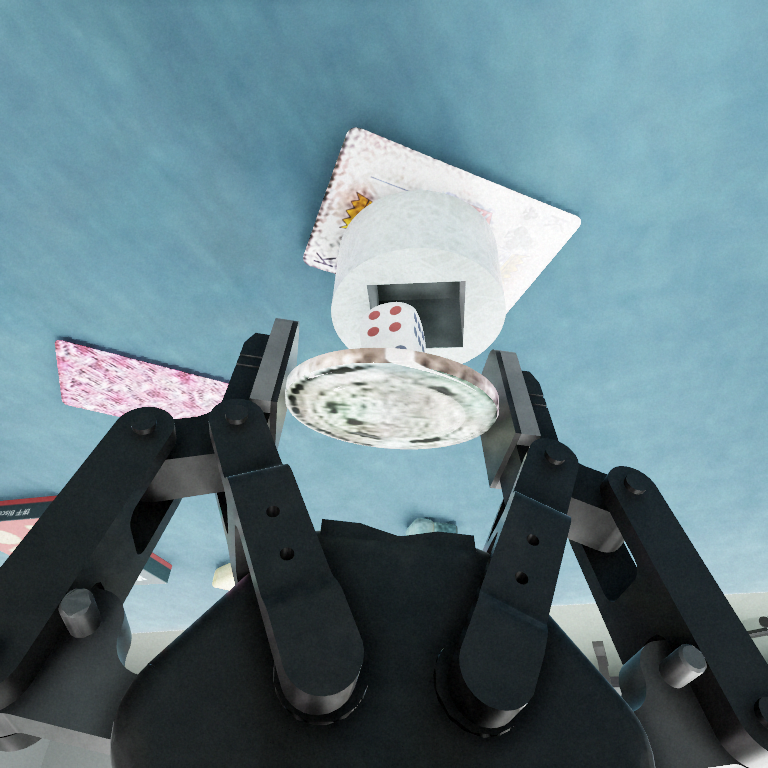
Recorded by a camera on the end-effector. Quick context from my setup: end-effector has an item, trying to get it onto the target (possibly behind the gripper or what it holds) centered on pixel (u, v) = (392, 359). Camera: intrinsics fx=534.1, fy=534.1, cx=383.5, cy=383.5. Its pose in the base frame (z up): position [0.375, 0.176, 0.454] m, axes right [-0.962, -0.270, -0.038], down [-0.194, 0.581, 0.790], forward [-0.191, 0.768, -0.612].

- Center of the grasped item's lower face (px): [391, 401]
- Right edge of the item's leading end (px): [497, 409]
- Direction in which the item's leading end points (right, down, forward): [0.08, -0.89, 0.44]
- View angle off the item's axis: 66 degrees
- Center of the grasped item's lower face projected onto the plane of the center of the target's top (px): [393, 349]
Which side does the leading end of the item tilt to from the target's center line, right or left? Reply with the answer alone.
Right
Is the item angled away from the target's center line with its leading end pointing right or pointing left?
Right
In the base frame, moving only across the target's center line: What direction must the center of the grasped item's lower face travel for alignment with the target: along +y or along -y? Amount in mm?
4.7 mm +y
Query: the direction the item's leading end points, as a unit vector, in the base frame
[0.01, -0.20, -0.98]
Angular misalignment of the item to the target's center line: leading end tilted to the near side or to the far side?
Near side
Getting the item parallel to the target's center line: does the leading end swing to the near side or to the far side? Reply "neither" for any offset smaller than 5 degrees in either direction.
Far side
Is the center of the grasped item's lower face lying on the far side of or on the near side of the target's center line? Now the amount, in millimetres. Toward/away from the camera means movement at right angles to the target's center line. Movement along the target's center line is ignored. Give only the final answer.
4.8 mm to the near side
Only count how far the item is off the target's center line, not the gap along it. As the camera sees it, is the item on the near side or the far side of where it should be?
the near side
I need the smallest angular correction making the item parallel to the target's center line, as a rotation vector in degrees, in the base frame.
[12, 1, 0]
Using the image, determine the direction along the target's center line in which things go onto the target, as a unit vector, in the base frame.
[0.00, 0.00, -1.00]
